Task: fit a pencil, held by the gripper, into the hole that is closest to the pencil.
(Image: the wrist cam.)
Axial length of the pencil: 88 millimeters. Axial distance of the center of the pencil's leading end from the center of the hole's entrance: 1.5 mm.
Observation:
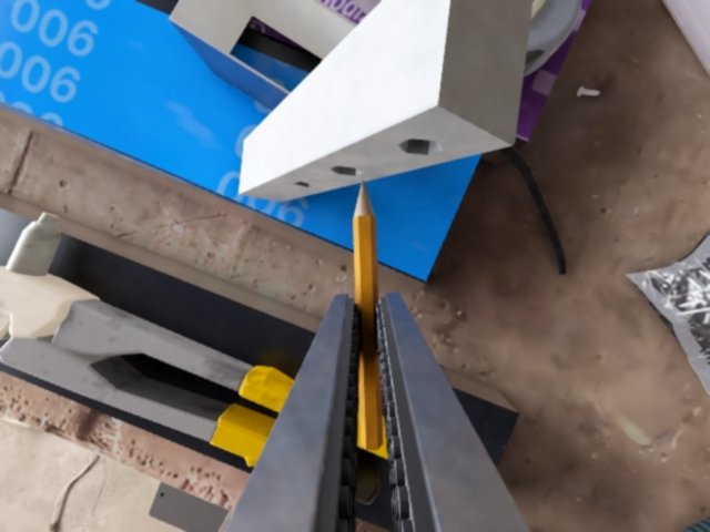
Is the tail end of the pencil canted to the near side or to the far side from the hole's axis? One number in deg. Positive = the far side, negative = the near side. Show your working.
If it were straight, the pencil would be seen about 76° from end-on
It's seen about 76° from end-on
Its tail end leans 76 - 76 = 0°
Answer: 0
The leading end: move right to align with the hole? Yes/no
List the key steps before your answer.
Leading end at [363, 180], hole at [346, 171]
Gap along the axis ≈ 1.5 mm
Pushed straight in, it lands at [363, 175]
Its miss has a component of 17.5 px right
Scale that way ≈ 3.1 px/mm
Offset = 17.5 / 3.1 = 5.6 mm
Answer: No
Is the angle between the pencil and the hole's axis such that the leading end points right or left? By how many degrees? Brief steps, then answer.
Leading end at [363, 180]
50 mm back along its center line: [368, 331]
If it were straight, that would be at [345, 330]
The difference has a component of 22.1 px right
At about 3.0 px/mm, that's 22.1 / 3.0 = 7.4 mm
Its tail end leans asin(7.4 / 50) = 9° that way, so its leading end points left
Answer: 9° left
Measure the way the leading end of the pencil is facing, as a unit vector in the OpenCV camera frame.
[-0.03, -1.00, -0.03]
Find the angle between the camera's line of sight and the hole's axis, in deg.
75
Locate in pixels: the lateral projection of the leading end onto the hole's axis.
[345, 176]
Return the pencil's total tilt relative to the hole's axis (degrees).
9
